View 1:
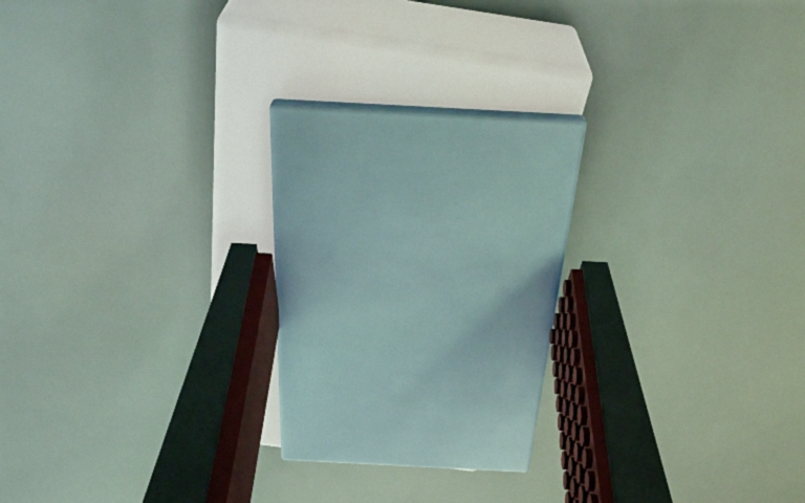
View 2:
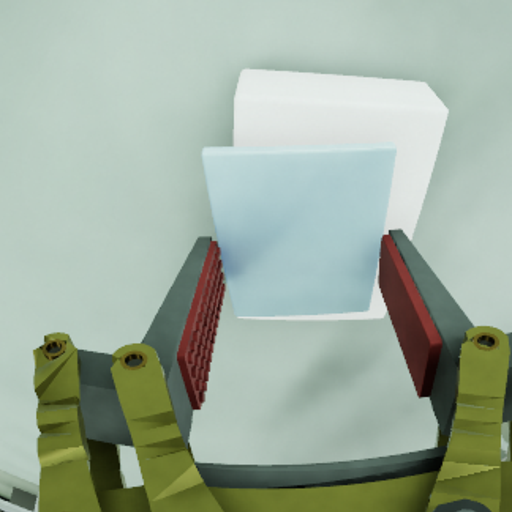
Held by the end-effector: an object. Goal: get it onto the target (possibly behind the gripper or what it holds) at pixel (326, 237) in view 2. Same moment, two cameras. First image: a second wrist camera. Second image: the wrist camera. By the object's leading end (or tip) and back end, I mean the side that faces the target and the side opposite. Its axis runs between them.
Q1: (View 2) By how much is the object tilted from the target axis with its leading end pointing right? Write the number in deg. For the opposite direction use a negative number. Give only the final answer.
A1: +1
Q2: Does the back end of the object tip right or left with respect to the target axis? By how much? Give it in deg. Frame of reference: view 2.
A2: 1° left
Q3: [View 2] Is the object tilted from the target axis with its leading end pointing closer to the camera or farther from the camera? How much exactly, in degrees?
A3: 4° closer
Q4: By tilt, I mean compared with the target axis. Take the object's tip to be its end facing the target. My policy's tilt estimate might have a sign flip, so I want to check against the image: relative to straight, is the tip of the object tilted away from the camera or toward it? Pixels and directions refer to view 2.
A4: The tip is tilted toward the camera.
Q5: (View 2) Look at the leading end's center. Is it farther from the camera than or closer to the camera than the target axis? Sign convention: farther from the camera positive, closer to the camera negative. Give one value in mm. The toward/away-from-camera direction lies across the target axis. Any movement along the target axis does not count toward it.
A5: -1.4
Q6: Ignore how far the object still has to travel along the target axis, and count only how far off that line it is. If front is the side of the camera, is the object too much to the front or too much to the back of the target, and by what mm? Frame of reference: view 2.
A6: Too much to the front, 1.4 mm.
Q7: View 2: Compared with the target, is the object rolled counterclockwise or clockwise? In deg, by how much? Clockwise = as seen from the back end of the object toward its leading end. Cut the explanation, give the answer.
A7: 6° counterclockwise
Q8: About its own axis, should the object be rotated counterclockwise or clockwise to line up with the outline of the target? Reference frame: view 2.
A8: Clockwise
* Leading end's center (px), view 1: (415, 302)
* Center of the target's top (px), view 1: (370, 286)
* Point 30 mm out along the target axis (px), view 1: (359, 388)
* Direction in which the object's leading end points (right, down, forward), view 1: [0.02, -0.51, 0.86]
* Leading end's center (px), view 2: (300, 244)
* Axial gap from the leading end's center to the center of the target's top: 3.7 mm
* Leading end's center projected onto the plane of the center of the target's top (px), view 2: (300, 237)
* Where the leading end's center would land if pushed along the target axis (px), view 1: (415, 291)
